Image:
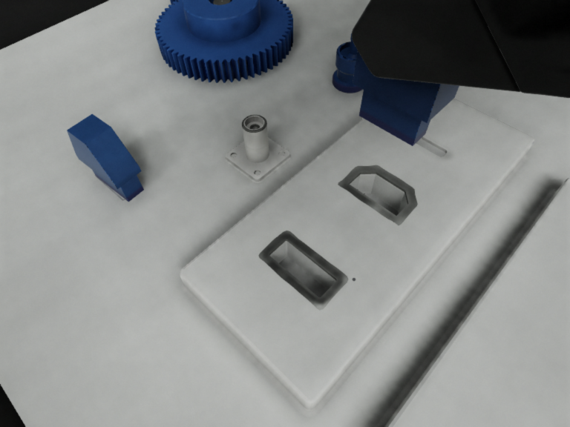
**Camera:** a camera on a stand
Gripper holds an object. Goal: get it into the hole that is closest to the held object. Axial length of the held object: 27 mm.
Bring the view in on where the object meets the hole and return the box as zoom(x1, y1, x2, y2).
zoom(270, 80, 450, 260)
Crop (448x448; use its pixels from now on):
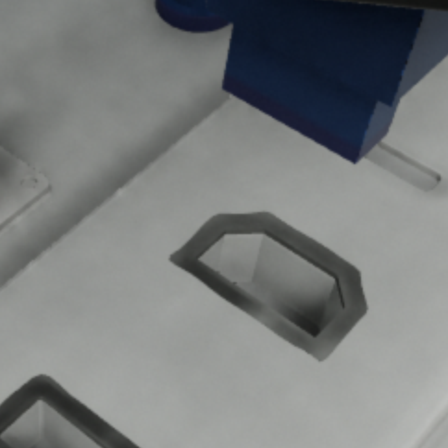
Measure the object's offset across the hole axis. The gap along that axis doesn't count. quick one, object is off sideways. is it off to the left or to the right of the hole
to the left
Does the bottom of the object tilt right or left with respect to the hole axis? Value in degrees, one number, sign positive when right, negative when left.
0
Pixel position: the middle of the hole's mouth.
[277, 273]
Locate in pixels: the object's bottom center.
[308, 105]
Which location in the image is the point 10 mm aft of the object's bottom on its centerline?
[329, 28]
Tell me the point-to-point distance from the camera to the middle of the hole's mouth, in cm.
13.2 cm
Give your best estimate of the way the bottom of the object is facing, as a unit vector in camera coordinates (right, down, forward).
[0.02, 0.57, 0.82]
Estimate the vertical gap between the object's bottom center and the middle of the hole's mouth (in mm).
27.4 mm
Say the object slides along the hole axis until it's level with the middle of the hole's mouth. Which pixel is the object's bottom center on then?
[265, 267]
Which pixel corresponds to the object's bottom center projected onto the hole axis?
[322, 112]
